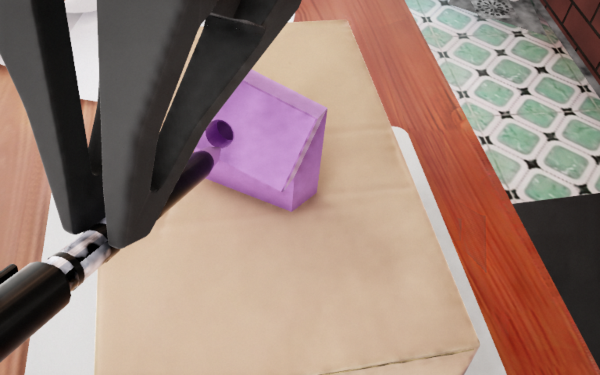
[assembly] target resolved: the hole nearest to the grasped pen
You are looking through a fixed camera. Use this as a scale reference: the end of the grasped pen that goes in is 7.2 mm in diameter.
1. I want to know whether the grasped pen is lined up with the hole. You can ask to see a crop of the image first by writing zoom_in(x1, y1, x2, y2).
zoom_in(170, 90, 270, 190)
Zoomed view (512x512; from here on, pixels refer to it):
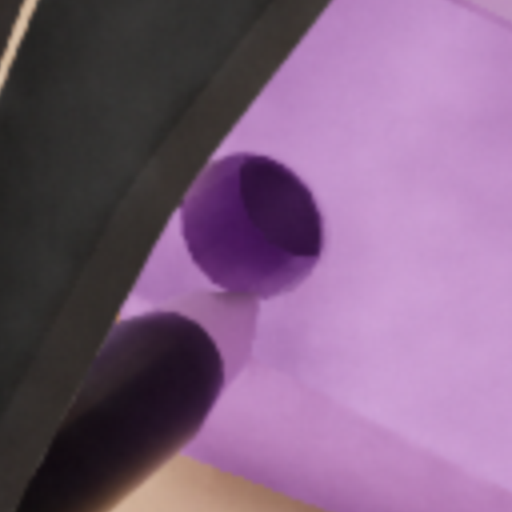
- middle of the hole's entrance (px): (251, 226)
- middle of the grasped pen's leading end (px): (260, 293)
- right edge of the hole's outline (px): (323, 231)
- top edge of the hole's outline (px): (247, 152)
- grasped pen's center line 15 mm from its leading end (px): (170, 365)
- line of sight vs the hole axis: 26.2°
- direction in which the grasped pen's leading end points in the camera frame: [0.28, -0.39, 0.88]
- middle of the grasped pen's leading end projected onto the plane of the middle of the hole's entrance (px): (261, 292)
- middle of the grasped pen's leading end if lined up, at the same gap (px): (250, 227)
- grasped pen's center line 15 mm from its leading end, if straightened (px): (179, 354)

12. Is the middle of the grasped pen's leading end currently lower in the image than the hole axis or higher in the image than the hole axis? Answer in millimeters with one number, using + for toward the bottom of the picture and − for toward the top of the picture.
4.9

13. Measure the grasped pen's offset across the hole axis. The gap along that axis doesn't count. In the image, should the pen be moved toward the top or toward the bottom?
Top

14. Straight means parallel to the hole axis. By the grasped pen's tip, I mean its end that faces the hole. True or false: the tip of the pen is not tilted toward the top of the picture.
False

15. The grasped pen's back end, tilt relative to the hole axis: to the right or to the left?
left

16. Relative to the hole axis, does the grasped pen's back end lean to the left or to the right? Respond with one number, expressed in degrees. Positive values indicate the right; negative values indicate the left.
-2.8
